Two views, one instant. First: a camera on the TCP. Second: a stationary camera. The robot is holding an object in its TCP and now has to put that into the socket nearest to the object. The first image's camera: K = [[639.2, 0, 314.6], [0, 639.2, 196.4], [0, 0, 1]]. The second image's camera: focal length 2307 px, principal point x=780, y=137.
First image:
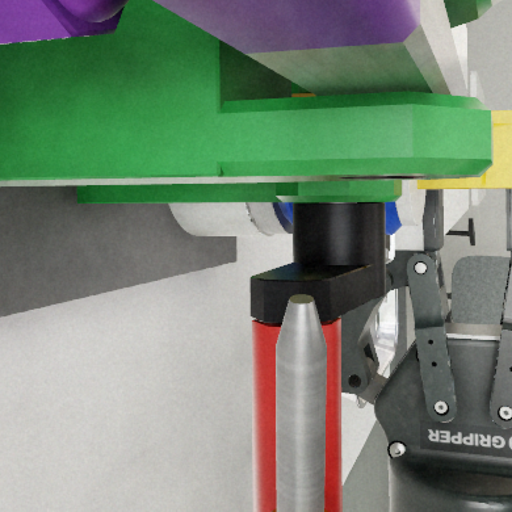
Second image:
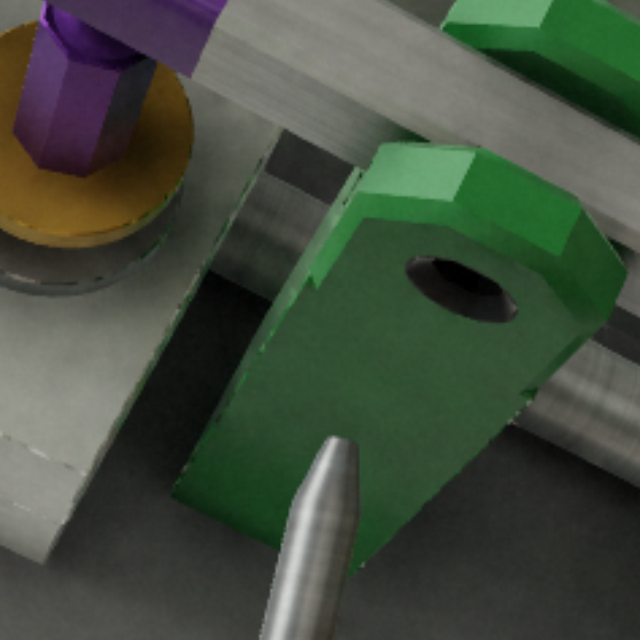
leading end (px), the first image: x=301, y=299
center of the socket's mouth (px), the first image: x=384, y=177
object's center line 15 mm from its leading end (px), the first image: x=301, y=414
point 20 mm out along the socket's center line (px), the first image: x=385, y=352
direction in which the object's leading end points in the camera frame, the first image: [0.01, -0.97, -0.25]
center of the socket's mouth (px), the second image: x=461, y=289
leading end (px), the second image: x=342, y=441
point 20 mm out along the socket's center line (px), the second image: x=362, y=490
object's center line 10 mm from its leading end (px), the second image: x=316, y=554
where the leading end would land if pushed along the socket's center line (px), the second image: x=409, y=308
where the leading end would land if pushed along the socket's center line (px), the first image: x=301, y=177

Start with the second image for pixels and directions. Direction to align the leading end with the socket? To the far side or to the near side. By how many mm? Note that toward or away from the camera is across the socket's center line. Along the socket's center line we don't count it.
8.9 mm to the near side

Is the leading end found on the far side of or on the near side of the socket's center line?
far side

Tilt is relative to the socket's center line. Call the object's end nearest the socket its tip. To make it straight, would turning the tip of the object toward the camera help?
No

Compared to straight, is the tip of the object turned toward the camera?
Yes
